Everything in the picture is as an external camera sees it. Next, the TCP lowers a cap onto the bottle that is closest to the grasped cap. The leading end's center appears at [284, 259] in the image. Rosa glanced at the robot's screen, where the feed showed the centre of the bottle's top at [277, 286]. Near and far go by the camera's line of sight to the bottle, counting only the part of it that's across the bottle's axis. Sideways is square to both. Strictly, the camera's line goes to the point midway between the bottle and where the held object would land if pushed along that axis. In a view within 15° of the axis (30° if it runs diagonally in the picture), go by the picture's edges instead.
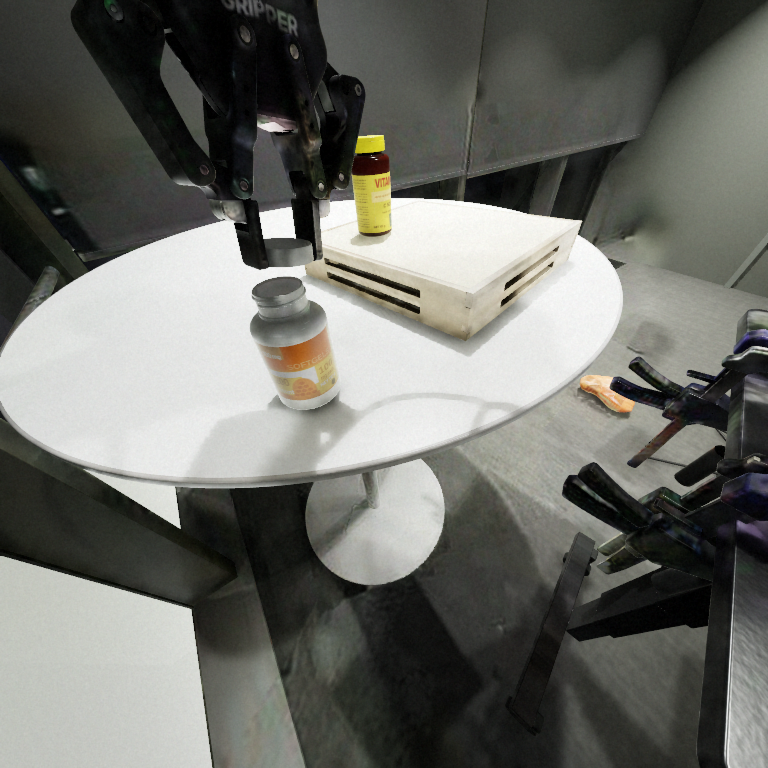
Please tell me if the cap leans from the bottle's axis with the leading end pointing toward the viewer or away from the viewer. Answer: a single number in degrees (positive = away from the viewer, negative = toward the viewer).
-4
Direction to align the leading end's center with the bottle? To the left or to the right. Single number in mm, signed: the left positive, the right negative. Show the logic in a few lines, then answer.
Leading end at [284, 259], bottle at [277, 286]
Gap along the axis ≈ 11.7 mm
Pushed straight on, it lands at [289, 276]
Its miss has a component of 14.5 px to the right
Scale that way ≈ 1.44 px/mm
Offset = 14.5 / 1.44 = 10.1 mm
Final answer: 10.1
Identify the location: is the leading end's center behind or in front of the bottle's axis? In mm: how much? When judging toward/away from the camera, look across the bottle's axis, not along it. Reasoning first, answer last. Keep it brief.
Leading end at [284, 259], bottle at [277, 286]
Gap along the axis ≈ 11.7 mm
Pushed straight on, it lands at [289, 276]
Its miss has a component of 7.4 px away from the viewer
Scale that way ≈ 0.54 px/mm
Offset = 7.4 / 0.54 = 13.7 mm
Final answer: Behind, 13.7 mm
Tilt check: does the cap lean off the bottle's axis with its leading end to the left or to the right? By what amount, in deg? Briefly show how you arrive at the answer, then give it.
Leading end at [284, 259]
10 mm back along its center line: [282, 244]
If it were straight, that would be at [280, 245]
The difference has a component of 2.1 px to the right
At about 1.5 px/mm, that's 2.1 / 1.5 = 1.4 mm
Its upper end leans asin(1.4 / 10) = 8° that way, so its leading end points to the left
Final answer: Left, 8 degrees
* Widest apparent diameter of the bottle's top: 52 px
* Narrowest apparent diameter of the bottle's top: 20 px
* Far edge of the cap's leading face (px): [281, 253]
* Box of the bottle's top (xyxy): [251, 275, 302, 297]
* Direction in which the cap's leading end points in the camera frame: [-0.04, 0.81, 0.59]
